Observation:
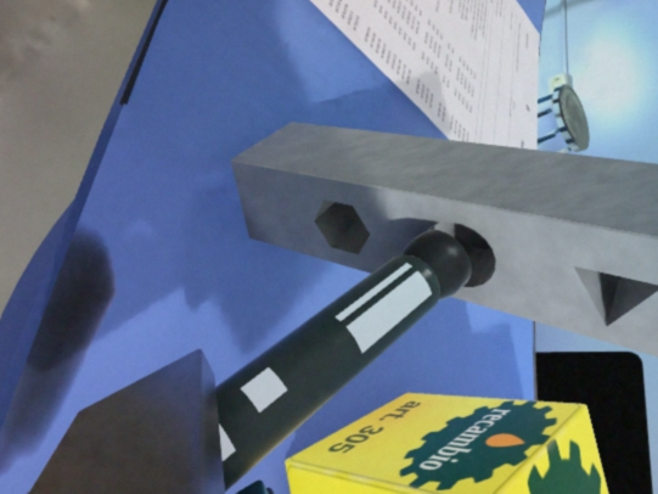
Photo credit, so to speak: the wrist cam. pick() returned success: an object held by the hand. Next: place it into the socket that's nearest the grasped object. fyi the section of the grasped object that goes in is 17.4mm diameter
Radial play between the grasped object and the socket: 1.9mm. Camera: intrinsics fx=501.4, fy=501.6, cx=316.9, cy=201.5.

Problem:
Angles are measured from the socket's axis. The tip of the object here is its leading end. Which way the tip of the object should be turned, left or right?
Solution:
It should be turned to the left.

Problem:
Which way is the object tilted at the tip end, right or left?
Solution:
Right

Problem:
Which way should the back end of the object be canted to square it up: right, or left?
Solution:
It should be canted right.

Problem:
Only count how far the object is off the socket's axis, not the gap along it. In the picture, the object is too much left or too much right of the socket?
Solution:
Too much left

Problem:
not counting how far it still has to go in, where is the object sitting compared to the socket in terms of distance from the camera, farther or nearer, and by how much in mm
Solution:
nearer, 1 mm
